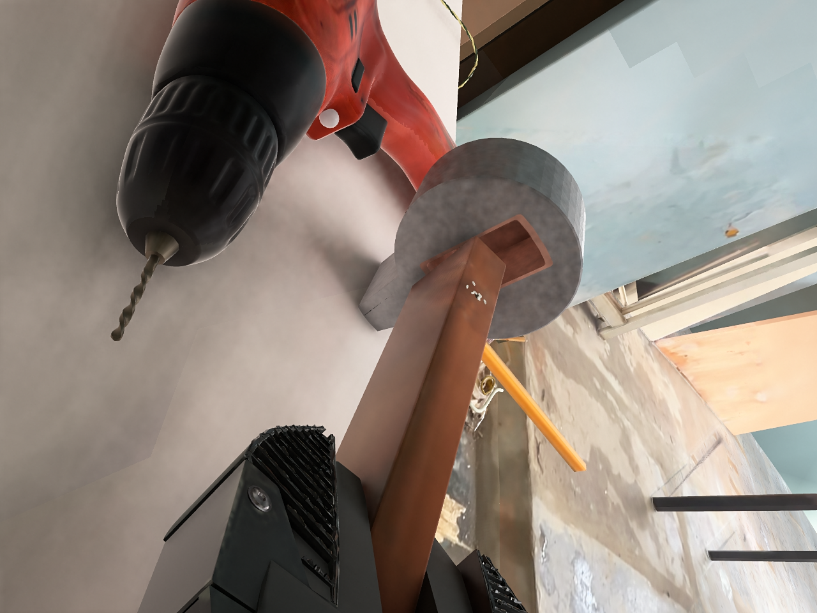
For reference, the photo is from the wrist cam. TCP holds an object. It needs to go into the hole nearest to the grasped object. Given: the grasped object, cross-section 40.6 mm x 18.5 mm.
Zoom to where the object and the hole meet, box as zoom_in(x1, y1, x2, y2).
zoom_in(190, 153, 650, 613)
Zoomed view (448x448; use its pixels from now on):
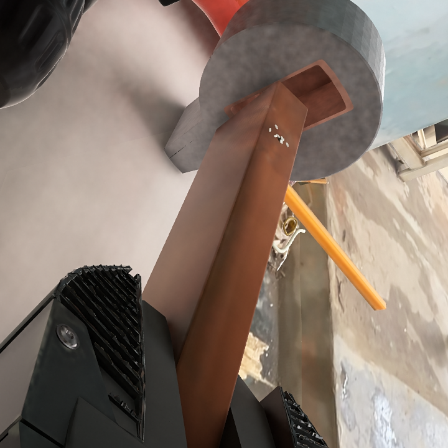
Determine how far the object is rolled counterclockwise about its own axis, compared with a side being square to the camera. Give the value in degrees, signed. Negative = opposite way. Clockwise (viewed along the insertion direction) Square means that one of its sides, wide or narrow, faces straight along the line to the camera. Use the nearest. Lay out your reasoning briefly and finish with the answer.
Across its leading end, its midline runs from (245, 106) to (275, 134)
Square to the camera, that would run from (240, 113) to (280, 127)
So it's rolled about 28° clockwise
So: -28
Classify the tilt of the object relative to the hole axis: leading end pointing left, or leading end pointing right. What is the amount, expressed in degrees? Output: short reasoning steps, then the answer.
Leading end at (260, 120)
50 mm back along its center line: (234, 191)
If it were straight, that would be at (236, 191)
The difference has a component of 1.6 px left
At about 2.7 px/mm, that's 1.6 / 2.7 = 0.6 mm
Its back end leans asin(0.6 / 50) = 1° that way, so its leading end points right
So: 1° right
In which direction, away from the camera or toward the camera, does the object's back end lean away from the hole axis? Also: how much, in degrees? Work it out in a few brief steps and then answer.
Leading end at (260, 120)
50 mm back along its center line: (234, 191)
If it were straight, that would be at (236, 191)
The difference has a component of 1.1 px away from the camera
At about 2.06 px/mm, that's 1.1 / 2.06 = 0.5 mm
Its back end leans asin(0.5 / 50) = 1° that way, so its leading end points toward the camera
So: 1° away
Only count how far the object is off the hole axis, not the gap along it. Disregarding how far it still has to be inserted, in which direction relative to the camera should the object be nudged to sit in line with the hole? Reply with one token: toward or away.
toward
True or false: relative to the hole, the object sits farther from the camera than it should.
True
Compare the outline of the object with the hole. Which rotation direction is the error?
Counterclockwise
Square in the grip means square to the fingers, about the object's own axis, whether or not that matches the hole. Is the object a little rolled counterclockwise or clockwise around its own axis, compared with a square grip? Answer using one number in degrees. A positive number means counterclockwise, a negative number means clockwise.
-1
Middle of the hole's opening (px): (287, 108)
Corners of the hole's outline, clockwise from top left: (229, 108), (320, 62), (349, 107), (258, 148)
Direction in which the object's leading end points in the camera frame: [0.25, -0.57, 0.79]
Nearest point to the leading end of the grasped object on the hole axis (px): (286, 110)
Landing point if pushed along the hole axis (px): (261, 117)
